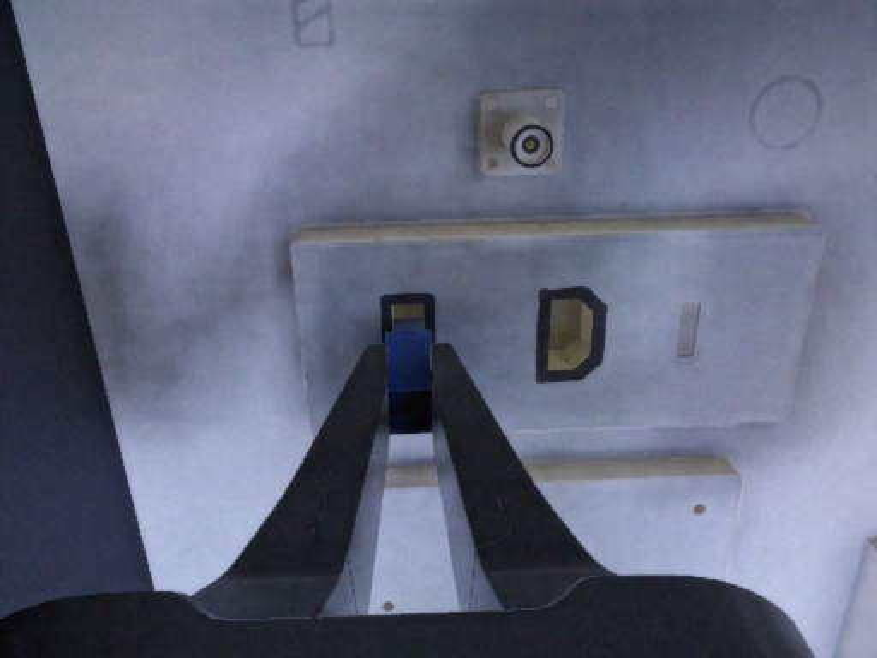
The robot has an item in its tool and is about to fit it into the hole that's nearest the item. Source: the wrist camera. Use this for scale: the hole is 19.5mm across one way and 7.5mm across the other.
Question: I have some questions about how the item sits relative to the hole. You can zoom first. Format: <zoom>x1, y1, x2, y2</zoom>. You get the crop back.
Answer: <zoom>350, 260, 530, 440</zoom>
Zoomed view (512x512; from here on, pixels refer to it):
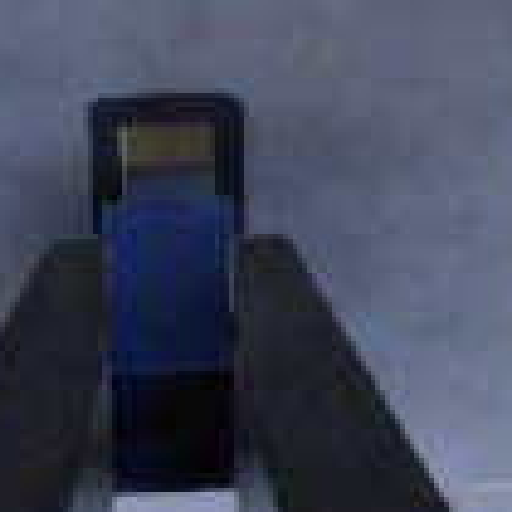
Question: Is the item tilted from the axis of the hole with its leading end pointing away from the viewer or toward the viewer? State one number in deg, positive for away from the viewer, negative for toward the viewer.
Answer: 0
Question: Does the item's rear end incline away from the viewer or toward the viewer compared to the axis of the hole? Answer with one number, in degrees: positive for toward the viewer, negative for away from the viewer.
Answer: 0
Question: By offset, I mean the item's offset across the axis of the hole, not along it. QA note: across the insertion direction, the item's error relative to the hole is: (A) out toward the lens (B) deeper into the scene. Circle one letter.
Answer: B
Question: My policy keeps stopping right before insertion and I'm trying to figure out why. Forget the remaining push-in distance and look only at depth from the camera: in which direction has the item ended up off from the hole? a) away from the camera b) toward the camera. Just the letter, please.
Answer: a
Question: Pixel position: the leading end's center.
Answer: [172, 268]
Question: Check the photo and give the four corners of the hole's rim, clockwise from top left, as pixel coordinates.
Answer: [117, 125], [213, 122], [220, 340], [129, 343]
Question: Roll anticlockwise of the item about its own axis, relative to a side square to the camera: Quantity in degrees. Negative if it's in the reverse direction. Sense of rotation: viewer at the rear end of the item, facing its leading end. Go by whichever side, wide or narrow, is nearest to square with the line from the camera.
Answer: 2
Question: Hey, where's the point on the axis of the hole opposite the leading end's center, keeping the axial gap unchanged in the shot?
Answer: [170, 236]
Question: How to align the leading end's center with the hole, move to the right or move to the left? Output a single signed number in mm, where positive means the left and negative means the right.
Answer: 0.2
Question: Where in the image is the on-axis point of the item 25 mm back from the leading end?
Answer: [175, 428]
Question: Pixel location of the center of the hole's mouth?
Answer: [170, 235]
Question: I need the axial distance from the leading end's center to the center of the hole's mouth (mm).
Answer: 0.1 mm
